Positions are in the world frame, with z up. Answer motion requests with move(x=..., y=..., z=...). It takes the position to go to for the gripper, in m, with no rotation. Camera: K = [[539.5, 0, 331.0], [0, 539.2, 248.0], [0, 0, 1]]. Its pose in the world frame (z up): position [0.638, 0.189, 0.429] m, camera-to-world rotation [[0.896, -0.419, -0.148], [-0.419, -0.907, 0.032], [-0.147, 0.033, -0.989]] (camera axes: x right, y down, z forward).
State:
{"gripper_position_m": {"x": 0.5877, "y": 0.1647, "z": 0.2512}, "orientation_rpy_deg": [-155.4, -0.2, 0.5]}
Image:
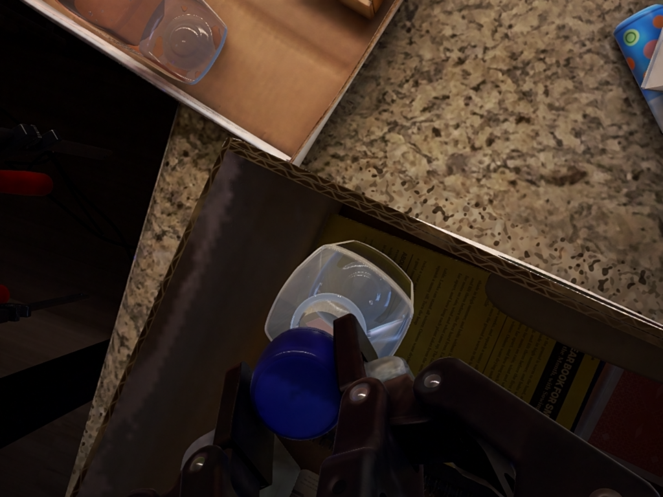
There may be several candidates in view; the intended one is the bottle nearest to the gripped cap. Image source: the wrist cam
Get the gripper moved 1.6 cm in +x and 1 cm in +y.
move(x=0.6037, y=0.1747, z=0.2512)
